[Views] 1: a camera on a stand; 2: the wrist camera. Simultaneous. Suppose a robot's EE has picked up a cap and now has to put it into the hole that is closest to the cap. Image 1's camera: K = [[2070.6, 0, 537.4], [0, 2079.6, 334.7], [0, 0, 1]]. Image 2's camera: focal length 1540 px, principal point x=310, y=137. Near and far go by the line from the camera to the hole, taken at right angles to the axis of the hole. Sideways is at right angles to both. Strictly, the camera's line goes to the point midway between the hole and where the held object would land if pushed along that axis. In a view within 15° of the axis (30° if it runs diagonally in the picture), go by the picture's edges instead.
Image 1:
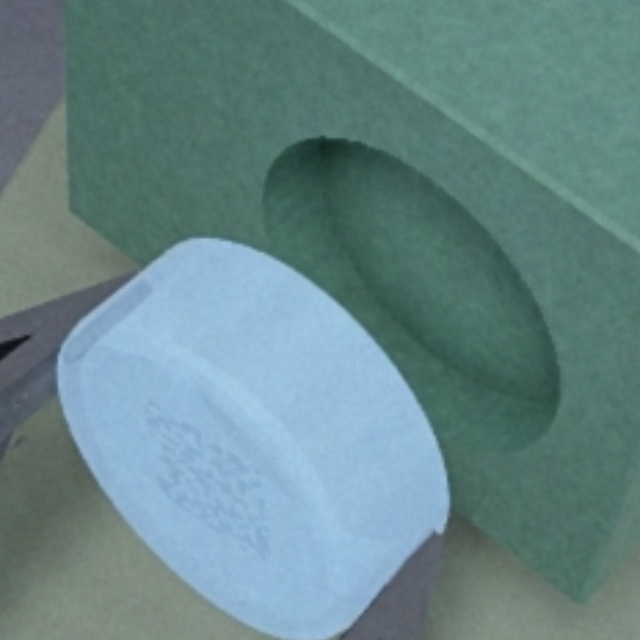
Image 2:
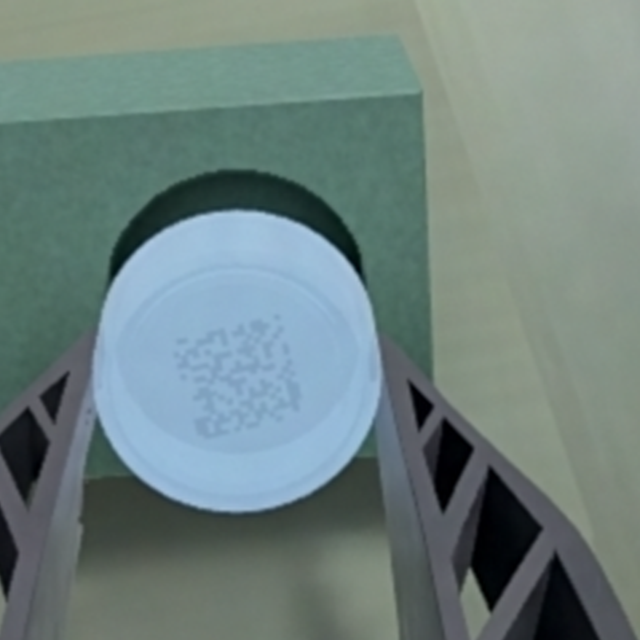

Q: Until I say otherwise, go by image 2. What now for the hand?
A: It's lined up and straight, so slide it straight in.
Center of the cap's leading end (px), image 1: x=298, y=400
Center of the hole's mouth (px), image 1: x=406, y=301
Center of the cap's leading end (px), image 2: x=237, y=340
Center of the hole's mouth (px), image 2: x=236, y=294
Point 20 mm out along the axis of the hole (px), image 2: x=237, y=361
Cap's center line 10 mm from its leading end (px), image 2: x=237, y=376
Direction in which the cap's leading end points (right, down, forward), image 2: [-0.04, -0.28, 0.96]
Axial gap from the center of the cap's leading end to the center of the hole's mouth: 14.1 mm
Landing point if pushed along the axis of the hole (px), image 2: x=237, y=294
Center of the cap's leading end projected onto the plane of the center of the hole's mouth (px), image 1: x=406, y=302
